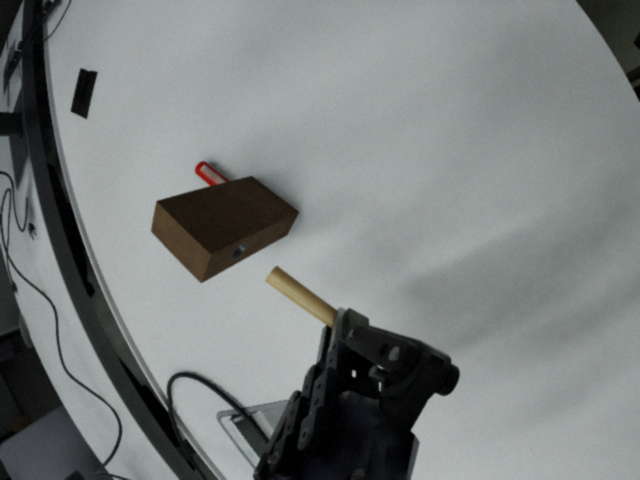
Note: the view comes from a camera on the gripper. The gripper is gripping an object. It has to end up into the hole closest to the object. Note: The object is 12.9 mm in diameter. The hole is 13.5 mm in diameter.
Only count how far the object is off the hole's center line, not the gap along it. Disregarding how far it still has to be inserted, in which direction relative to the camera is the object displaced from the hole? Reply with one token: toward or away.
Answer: toward
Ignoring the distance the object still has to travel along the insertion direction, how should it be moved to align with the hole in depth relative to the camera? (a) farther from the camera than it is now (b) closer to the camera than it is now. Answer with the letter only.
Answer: a
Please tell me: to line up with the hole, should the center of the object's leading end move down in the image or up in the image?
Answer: Down
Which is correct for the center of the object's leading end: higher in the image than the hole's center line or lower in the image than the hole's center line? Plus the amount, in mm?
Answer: 3.1 mm higher
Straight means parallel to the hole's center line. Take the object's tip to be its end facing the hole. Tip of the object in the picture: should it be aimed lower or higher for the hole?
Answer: higher
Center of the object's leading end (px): x=271, y=273
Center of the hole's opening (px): x=238, y=251
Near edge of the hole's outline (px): x=236, y=249
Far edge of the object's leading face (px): x=272, y=274
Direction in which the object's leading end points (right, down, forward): [-0.81, -0.58, 0.08]
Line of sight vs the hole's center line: 68.6°
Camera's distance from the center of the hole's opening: 22.3 cm
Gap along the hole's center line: 29.9 mm
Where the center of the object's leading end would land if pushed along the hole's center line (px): x=238, y=245
